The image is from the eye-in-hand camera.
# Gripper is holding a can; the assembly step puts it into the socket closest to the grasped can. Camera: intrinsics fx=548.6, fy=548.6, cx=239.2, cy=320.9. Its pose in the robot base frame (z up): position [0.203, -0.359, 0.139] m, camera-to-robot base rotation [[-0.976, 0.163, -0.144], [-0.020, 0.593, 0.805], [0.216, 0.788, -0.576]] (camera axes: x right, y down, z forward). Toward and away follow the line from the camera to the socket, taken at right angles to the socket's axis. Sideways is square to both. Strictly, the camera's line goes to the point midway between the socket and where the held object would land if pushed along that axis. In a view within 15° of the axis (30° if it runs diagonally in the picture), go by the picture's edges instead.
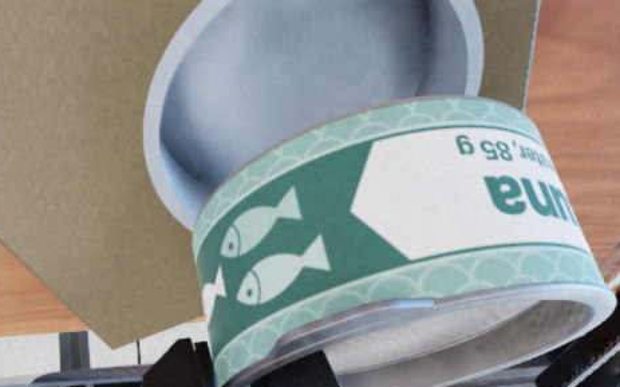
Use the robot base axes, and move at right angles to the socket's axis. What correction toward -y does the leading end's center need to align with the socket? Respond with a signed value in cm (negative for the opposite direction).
0.00
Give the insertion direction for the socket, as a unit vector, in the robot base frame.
[0.00, 0.00, -1.00]
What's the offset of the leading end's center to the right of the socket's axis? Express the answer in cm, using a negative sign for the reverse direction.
0.04
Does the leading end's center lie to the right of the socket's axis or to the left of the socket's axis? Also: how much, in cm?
0.04 cm right
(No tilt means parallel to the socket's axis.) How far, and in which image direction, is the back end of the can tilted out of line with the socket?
8.5° to the left
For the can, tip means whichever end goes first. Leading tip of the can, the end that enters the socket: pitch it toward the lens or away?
Away
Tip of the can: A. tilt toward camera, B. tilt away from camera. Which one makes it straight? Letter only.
B
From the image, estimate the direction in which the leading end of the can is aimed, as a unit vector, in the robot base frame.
[-0.01, -0.28, -0.96]
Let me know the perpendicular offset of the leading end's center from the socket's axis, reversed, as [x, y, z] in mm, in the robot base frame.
[0.4, 0.0, 0.0]
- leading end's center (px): [356, 212]
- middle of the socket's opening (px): [314, 133]
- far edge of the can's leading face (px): [387, 265]
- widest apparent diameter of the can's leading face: 360 px
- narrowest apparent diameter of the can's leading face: 166 px
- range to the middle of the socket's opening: 12.8 cm
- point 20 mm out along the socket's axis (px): [344, 192]
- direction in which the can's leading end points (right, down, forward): [-0.19, -0.92, 0.33]
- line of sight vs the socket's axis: 40.0°
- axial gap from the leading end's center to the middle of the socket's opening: 2.59 cm
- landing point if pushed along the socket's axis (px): [316, 132]
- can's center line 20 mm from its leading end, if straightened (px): [395, 291]
